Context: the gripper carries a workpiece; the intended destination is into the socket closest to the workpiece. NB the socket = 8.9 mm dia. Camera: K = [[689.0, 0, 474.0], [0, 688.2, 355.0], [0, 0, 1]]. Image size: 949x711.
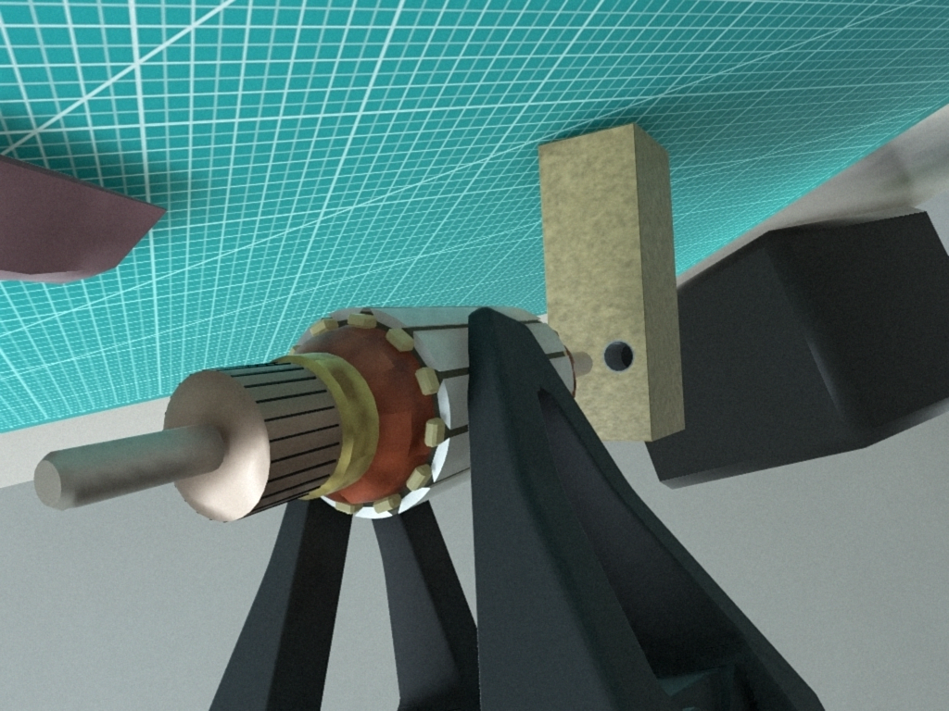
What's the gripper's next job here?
Tilt the workpiece's tail end 4° up in the image and 3° away from the camera, pivoting on its leading end. Move the workpiece 1.6 mm up in the image and 2.1 mm towards the camera. Then push it straight in.
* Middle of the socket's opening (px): x=618, y=356
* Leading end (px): x=582, y=363
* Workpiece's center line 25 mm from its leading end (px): x=546, y=371
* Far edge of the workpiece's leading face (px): x=570, y=363
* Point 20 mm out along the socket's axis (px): x=593, y=356
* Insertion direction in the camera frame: [0.52, -0.01, 0.85]
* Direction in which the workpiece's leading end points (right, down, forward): [0.48, -0.07, 0.88]
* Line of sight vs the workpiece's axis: 20°
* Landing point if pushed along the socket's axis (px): x=612, y=361
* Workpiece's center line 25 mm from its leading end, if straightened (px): x=542, y=364
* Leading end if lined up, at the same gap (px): x=589, y=356
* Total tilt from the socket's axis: 4°
